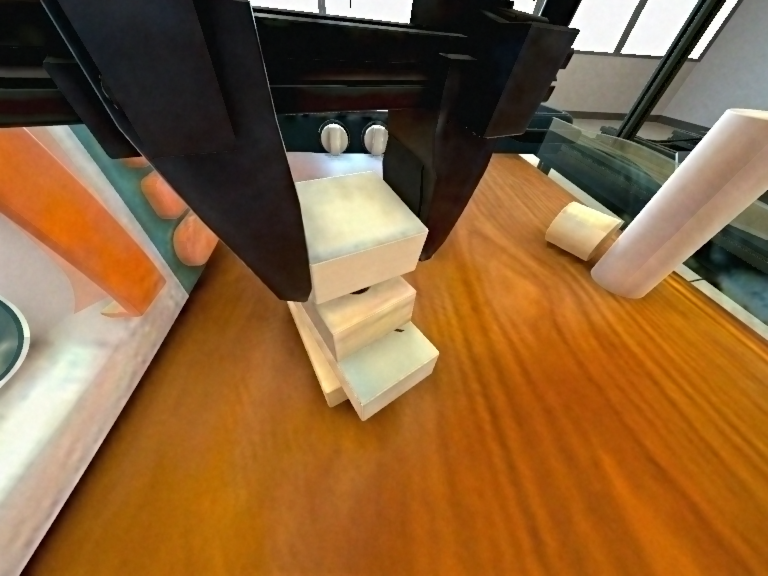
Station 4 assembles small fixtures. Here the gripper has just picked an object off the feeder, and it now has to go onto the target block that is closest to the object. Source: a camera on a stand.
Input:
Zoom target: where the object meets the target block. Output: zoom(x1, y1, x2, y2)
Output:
zoom(240, 110, 480, 350)
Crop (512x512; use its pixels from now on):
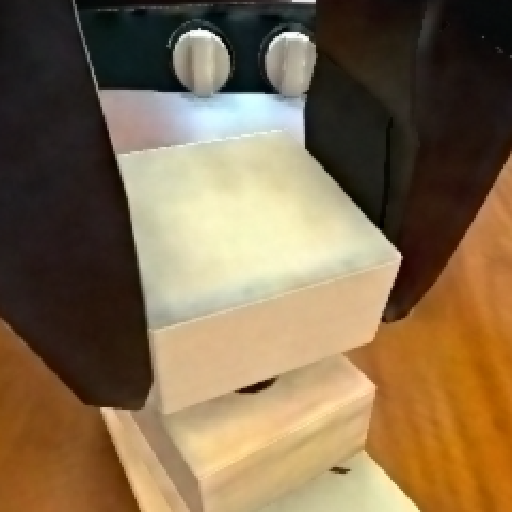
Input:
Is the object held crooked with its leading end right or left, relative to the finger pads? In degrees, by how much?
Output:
0 deg
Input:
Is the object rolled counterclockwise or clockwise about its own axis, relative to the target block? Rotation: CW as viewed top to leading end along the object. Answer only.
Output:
clockwise
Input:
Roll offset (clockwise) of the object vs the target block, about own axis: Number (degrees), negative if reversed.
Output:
6
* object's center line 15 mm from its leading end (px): (232, 211)
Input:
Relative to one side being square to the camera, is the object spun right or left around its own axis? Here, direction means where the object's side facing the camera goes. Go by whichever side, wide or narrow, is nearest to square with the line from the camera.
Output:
right
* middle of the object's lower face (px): (230, 300)
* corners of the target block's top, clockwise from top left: (110, 349), (274, 289), (379, 386), (197, 480)
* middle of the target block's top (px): (243, 367)
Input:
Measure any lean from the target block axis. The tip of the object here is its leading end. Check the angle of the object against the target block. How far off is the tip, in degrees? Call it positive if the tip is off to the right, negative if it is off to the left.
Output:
-4°
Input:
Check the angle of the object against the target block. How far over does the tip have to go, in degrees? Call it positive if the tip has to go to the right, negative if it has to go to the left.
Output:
+4°
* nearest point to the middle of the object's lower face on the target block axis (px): (240, 311)
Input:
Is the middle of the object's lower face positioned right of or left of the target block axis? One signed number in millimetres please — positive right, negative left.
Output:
-1
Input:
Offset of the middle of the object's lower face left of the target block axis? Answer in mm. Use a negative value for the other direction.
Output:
1
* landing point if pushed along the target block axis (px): (233, 357)
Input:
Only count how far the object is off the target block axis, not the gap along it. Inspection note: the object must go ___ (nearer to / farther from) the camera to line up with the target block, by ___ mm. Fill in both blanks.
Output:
Nearer to, 2 mm
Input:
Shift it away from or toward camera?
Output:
Toward
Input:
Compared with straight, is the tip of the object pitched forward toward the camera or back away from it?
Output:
The tip is pitched back away from the camera.
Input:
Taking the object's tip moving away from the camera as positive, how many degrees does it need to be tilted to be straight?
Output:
-8°
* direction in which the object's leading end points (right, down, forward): [-0.14, 0.59, 0.79]
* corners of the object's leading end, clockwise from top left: (89, 260), (278, 217), (374, 342), (161, 418)
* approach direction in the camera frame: [-0.05, 0.70, 0.71]
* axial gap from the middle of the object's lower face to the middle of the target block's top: 11 mm
